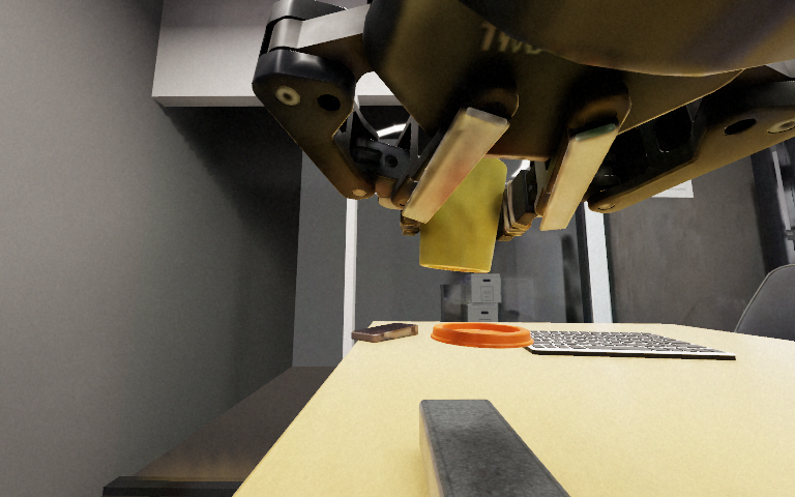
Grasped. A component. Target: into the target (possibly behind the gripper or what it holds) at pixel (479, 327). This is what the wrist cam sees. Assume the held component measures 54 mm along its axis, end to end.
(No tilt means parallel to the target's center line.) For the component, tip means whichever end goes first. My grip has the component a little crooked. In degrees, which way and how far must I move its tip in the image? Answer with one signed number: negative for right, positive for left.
-6°

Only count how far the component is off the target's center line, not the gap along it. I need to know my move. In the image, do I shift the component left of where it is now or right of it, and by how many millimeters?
Right of it, 12.8 mm

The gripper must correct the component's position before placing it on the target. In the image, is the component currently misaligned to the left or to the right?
To the left

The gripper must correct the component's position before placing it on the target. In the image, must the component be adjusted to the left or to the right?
To the right
